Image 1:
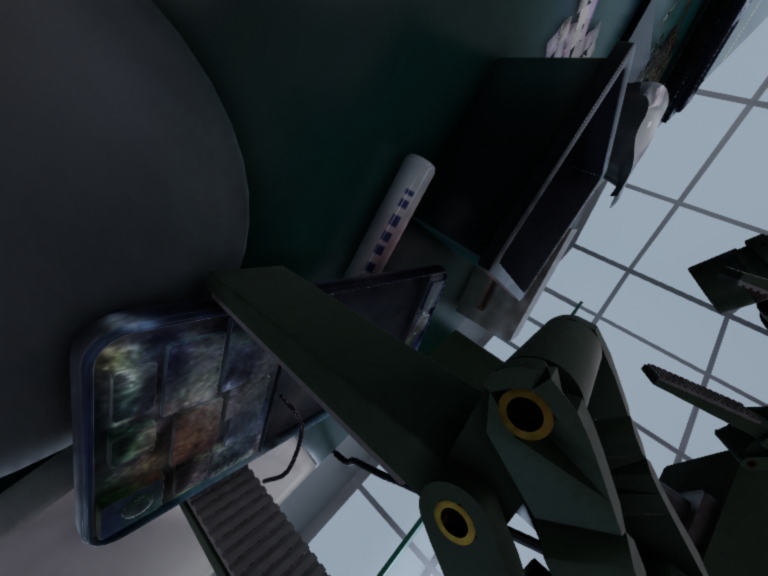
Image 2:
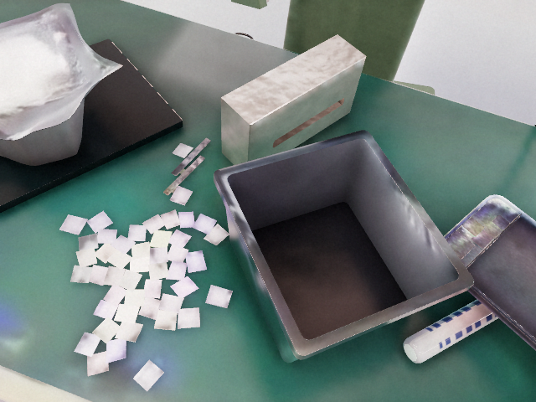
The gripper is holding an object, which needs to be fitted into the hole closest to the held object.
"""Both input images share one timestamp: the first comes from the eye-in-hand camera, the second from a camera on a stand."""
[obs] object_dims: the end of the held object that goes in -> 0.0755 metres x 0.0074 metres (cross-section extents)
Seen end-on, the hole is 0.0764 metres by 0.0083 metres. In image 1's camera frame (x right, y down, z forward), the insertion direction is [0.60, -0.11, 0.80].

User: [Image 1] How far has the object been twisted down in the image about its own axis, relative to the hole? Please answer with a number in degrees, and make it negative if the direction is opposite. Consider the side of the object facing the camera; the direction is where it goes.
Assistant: -1
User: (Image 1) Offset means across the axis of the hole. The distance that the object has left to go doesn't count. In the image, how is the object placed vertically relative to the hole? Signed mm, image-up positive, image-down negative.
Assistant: -16.3 mm
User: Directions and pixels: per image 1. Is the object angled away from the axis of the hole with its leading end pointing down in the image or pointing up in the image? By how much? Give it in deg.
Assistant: 1 degree up
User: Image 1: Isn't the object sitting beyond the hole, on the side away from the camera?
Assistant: Yes
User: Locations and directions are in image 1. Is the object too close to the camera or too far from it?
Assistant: Too far
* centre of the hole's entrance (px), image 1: (496,275)
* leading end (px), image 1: (425,318)
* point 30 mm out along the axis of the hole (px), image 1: (485,277)
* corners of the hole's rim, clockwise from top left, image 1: (511,235), (519,239), (483,311), (475,307)
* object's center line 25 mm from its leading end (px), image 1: (404,327)
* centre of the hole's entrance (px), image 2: (309,122)
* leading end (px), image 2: (461,220)
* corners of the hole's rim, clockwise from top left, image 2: (273,141), (345,97), (343,104), (272,148)
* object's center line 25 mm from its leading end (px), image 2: (492,245)
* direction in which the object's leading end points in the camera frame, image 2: [-0.66, -0.64, 0.39]
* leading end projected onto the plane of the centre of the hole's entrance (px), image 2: (326,106)
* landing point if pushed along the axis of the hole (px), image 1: (495,293)
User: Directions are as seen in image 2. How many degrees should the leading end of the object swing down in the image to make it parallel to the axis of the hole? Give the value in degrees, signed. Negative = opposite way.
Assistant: -1
